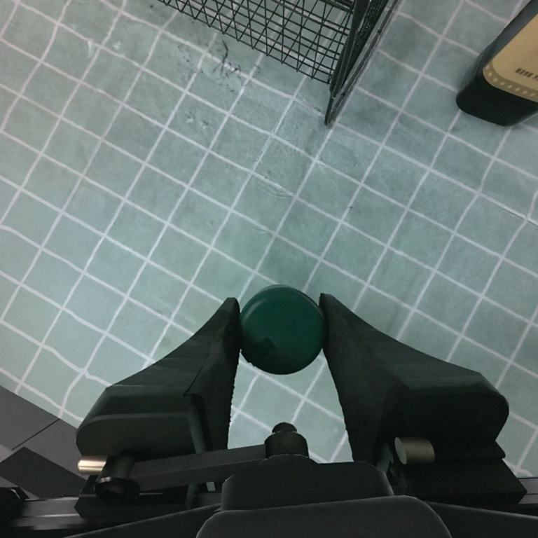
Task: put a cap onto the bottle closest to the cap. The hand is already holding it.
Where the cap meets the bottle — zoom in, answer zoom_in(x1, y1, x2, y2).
zoom_in(130, 220, 360, 450)
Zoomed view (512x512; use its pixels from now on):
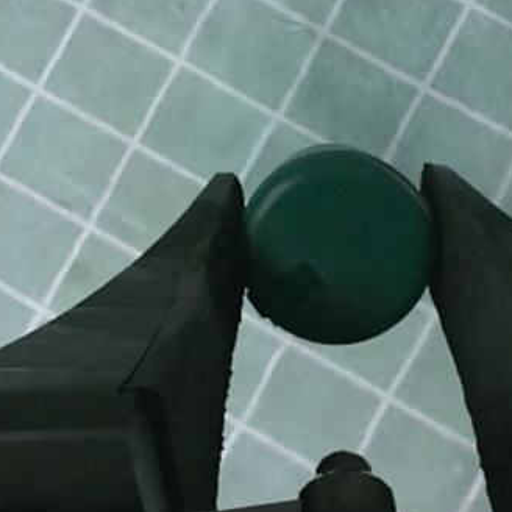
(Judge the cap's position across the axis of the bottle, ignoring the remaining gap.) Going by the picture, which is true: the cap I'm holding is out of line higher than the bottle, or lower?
higher
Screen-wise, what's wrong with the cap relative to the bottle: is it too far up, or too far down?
It's too far up on the screen.
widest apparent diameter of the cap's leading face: 150 px
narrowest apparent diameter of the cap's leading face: 145 px
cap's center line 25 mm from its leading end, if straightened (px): (333, 240)
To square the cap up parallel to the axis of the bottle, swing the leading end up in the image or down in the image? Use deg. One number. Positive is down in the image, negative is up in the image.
+8
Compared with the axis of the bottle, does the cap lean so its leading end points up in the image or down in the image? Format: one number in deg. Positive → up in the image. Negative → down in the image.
+8
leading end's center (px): (331, 216)
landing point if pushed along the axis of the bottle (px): (331, 214)
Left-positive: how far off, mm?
-2 mm
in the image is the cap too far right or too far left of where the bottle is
too far right
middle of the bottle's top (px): (324, 278)
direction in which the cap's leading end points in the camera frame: [0.02, -0.11, 0.99]
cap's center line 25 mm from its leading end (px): (334, 259)
